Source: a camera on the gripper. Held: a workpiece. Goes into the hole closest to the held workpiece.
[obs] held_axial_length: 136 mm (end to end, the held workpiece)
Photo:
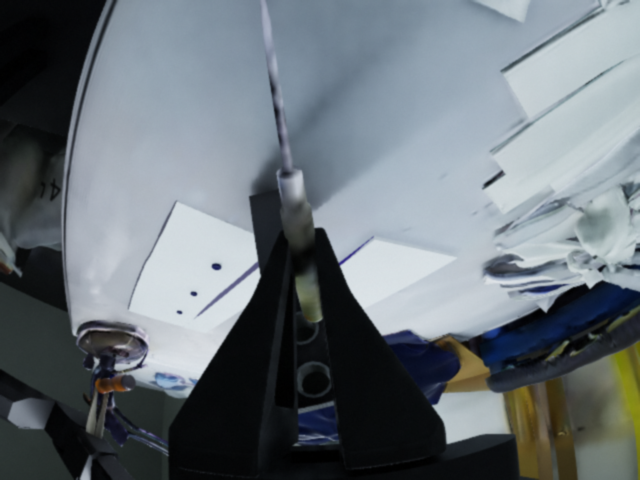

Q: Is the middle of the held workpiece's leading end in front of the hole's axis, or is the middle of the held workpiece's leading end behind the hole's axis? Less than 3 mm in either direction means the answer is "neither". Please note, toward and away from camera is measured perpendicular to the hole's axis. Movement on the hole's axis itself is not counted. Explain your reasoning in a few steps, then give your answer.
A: Leading end at [314, 315], hole at [300, 327]
Gap along the axis ≈ 1.4 mm
Pushed straight in, it lands at [314, 316]
Its miss has a component of 7.0 px away from the viewer
Scale that way ≈ 1.83 px/mm
Offset = 7.0 / 1.83 = 3.8 mm
So: Behind
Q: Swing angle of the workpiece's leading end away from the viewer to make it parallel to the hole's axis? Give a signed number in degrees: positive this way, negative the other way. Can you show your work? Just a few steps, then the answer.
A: If it were straight, the workpiece would be seen about 21° from end-on
It's seen about 27° from end-on
Its rear end leans 27 - 21 = 6° away from the viewer, so its leading end points toward the viewer
So: 6
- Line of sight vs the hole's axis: 20°
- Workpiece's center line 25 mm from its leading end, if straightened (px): [310, 295]
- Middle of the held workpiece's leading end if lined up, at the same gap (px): [300, 326]
